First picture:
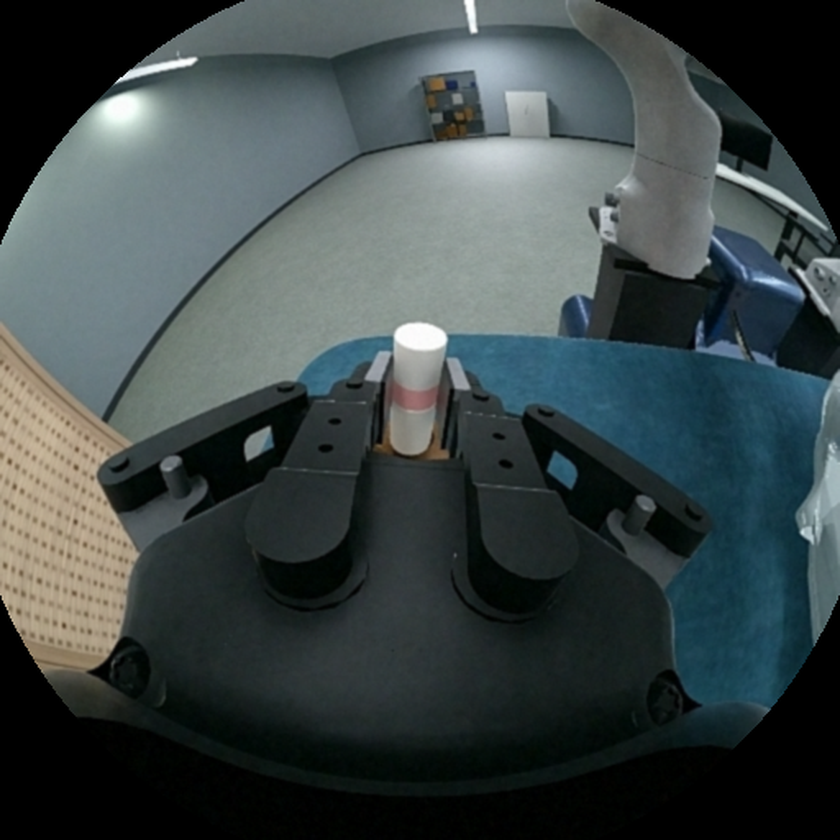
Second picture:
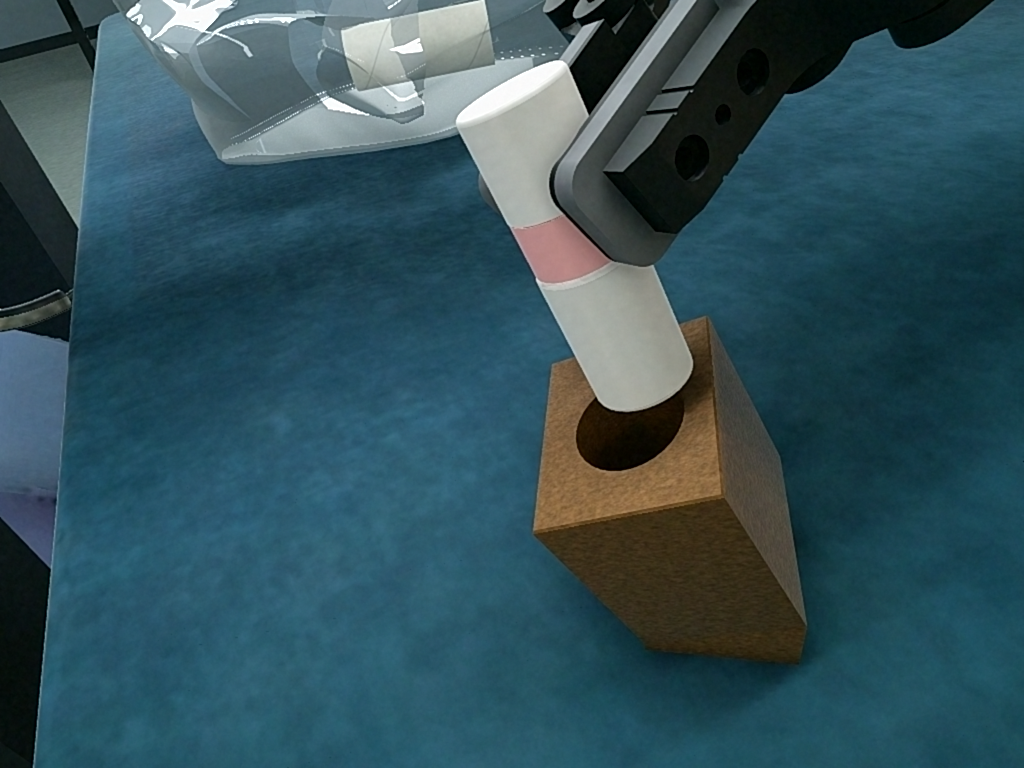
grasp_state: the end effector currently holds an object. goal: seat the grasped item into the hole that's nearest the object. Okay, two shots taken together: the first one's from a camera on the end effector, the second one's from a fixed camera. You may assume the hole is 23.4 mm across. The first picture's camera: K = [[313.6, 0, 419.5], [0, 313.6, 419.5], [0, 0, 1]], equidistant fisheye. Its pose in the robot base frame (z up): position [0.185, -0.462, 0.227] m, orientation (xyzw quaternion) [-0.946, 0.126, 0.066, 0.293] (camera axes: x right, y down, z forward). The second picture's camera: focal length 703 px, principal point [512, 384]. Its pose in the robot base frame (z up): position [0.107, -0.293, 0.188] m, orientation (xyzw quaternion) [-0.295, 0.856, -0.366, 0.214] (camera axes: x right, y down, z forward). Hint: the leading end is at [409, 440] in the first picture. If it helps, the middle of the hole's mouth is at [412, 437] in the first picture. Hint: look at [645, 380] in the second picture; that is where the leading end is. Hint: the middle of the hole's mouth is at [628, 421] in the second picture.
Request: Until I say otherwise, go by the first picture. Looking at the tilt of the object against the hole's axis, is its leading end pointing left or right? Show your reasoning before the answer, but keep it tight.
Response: Leading end at [409, 440]
50 mm back along its center line: [418, 356]
If it were straight, that would be at [405, 346]
The difference has a component of 12.4 px right
At about 2.52 px/mm, that's 12.4 / 2.52 = 4.9 mm
Its rear end leans asin(4.9 / 50) = 6° that way, so its leading end points left
Final answer: left
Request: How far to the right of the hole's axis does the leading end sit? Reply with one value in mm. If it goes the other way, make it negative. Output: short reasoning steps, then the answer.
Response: Leading end at [409, 440], hole at [412, 437]
Gap along the axis ≈ 4.7 mm
Pushed straight in, it lands at [410, 447]
Its miss has a component of 2.2 px left
Scale that way ≈ 1.94 px/mm
Offset = 2.2 / 1.94 = 1.1 mm
Final answer: -1.1
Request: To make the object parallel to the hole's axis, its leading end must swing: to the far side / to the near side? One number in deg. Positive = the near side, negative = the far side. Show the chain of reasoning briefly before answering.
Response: If it were straight, the object would be seen about 50° from end-on
It's seen about 40° from end-on
Its rear end leans 50 - 40 = 10° to the near side, so its leading end points to the far side
Final answer: 10
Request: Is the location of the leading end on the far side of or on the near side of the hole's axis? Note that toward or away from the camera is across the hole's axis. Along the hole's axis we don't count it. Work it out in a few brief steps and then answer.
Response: The first picture: leading end at [409, 440], hole at [412, 437]
The second picture: leading end at [645, 380], hole at [628, 421]
Let g be the gap along the axis, d the offset away from the first picture's camera, and s the offset to the right in the first picture
s ≈ -1.1 mm
In the first picture it looks -1.2 mm out along the axis: 0.77 g + 0.64 d = -1.2
In the second picture it looks 7.4 mm across the axis (right is positive): -0.92 d - 0.4 s = 7.4
Solving: g = 4.7 mm, d = -7.6 mm
Final answer: near side
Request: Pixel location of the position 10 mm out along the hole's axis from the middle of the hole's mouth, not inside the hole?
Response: [411, 422]
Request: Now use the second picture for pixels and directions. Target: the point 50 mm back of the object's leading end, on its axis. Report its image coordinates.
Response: [535, 148]
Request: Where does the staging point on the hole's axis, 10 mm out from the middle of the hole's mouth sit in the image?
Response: [606, 391]
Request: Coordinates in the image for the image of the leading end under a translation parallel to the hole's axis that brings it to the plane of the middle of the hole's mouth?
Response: [654, 394]
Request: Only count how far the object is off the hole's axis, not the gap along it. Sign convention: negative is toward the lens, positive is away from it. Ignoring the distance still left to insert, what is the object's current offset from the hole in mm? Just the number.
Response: 2.3
